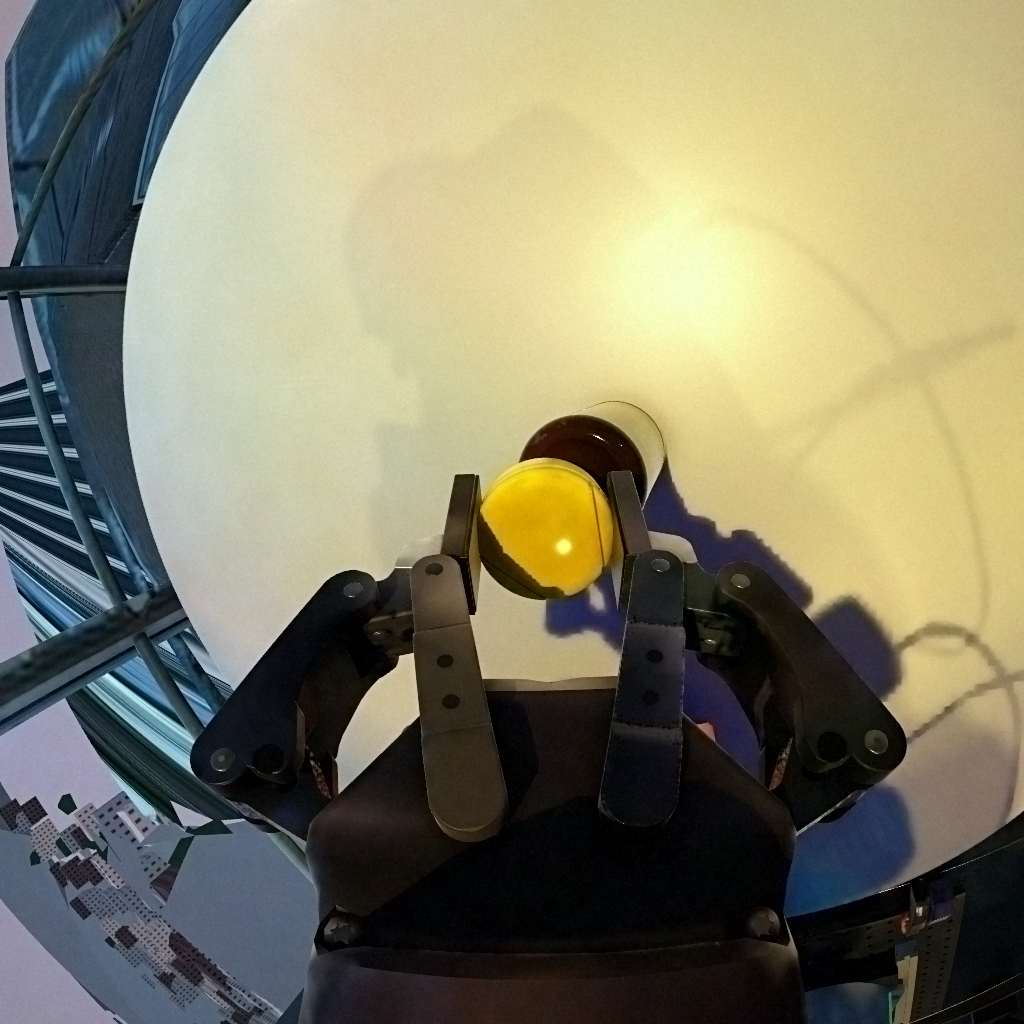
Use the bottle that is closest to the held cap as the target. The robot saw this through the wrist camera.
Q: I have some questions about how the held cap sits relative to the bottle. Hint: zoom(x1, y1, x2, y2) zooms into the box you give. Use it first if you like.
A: zoom(430, 400, 640, 610)
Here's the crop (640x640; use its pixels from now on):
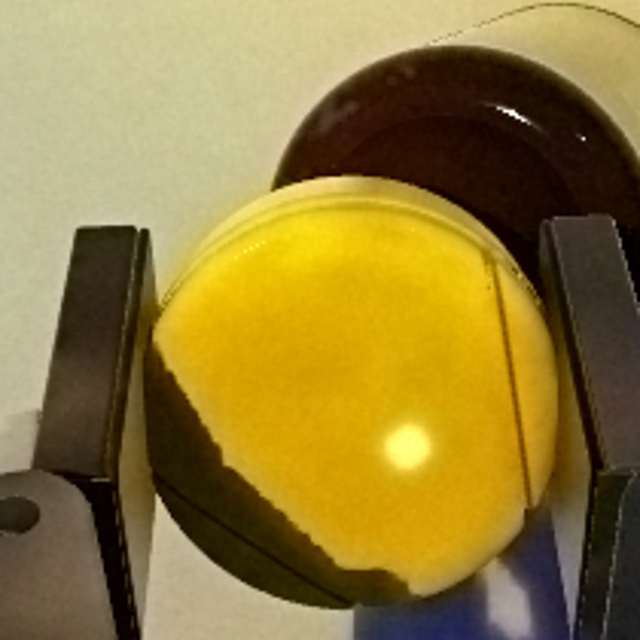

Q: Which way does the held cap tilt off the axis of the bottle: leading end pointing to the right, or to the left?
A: left

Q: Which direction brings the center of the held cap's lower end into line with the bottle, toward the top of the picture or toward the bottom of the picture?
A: up

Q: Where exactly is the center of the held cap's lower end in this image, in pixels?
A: [351, 369]

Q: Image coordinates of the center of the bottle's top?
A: [400, 302]

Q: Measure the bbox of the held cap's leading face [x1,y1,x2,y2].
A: [156, 175, 546, 548]

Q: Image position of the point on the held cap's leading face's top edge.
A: [354, 175]

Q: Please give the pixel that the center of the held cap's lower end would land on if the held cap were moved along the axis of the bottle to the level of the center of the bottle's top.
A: [381, 341]

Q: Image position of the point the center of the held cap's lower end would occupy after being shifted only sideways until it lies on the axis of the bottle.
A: [372, 328]

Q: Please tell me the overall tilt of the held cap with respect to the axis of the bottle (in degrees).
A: 17°
